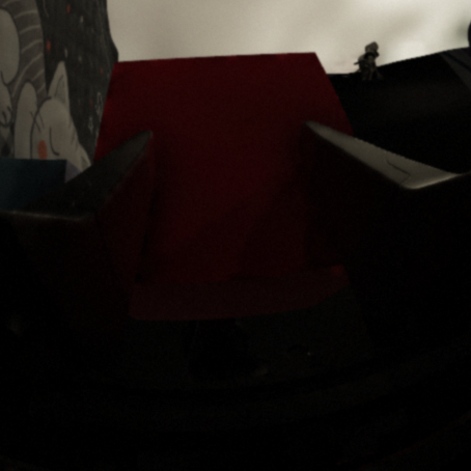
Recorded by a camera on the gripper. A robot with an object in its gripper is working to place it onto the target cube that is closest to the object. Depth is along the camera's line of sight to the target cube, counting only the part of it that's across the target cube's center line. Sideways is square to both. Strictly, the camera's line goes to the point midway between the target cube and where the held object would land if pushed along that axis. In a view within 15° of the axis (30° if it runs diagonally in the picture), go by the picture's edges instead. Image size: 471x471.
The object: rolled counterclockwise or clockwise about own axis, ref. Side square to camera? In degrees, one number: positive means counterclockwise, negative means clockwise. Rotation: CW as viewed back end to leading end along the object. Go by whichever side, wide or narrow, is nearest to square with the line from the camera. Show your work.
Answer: Across its leading end, its midline runs from (114, 306) to (130, 129)
Square to the camera, that would run from (125, 303) to (122, 109)
So it's rolled about 27° clockwise
Answer: -27

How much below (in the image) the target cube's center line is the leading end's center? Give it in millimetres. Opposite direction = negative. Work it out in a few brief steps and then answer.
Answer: Leading end at (122, 206), target cube at (83, 226)
Gap along the axis ≈ 24.8 mm
Pushed straight on, it lands at (74, 205)
Its miss has a component of 20.7 px up in the image
Scale that way ≈ 1.87 px/mm
Offset = 20.7 / 1.87 = 11.1 mm
Answer: -11.1

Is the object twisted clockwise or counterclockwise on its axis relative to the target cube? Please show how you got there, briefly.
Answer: Across its leading end, its midline runs from (114, 306) to (130, 129)
Matched to the target cube, that would run from (122, 307) to (125, 114)
So it's rolled about 18° clockwise
Answer: Clockwise

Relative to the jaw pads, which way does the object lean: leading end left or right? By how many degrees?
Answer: 89 degrees left

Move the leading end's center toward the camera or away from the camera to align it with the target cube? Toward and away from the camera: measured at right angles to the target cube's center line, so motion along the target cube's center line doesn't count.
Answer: Away

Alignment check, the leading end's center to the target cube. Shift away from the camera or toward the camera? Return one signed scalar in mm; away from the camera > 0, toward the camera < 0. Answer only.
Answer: 13.4

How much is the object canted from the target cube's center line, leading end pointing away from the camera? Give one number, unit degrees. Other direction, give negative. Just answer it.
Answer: 1

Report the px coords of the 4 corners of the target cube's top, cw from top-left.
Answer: (67, 158), (99, 185), (98, 277), (60, 283)

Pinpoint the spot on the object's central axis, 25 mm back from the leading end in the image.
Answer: (173, 206)

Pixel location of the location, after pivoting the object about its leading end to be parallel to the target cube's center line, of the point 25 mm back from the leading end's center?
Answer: (173, 205)
